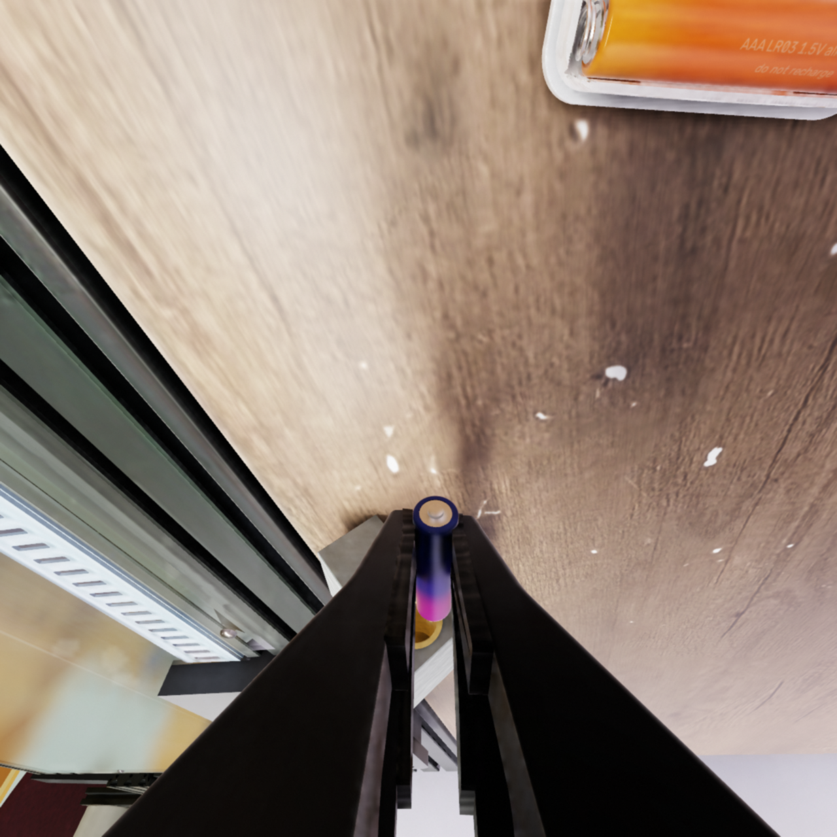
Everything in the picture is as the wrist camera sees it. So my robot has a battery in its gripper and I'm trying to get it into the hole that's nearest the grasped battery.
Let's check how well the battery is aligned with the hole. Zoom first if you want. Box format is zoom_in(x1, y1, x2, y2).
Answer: zoom_in(340, 540, 520, 720)
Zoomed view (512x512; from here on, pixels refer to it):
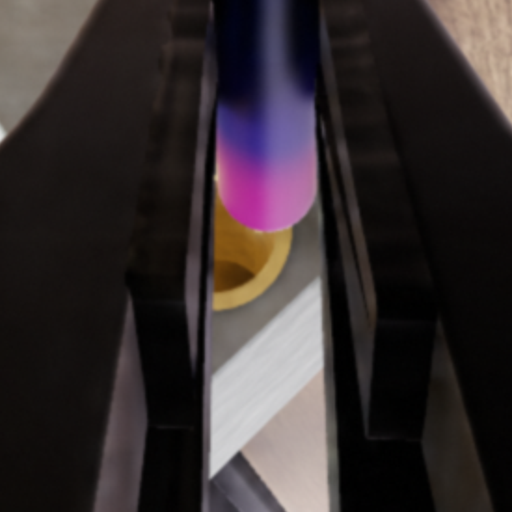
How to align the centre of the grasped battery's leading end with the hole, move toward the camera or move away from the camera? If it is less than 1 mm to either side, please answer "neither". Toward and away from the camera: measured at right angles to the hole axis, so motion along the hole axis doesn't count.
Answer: neither
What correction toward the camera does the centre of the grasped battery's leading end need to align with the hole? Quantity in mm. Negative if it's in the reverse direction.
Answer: -0.6
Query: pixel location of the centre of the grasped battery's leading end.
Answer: [266, 183]
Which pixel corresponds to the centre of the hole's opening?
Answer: [214, 225]
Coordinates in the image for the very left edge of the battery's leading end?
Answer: [217, 183]
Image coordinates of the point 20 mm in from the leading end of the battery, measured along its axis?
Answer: [269, 81]
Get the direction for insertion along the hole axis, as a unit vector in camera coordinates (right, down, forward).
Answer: [0.01, 0.76, 0.65]
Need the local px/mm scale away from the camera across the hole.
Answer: 9.5
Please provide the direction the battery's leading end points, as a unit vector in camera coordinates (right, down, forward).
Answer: [0.02, 0.77, 0.64]
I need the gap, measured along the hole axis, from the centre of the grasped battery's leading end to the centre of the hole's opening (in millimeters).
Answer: 11.5
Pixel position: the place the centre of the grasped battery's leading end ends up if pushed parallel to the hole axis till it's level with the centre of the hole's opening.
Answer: [265, 231]
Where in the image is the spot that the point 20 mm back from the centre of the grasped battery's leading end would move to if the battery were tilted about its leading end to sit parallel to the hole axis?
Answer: [269, 83]
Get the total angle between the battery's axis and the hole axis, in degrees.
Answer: 1
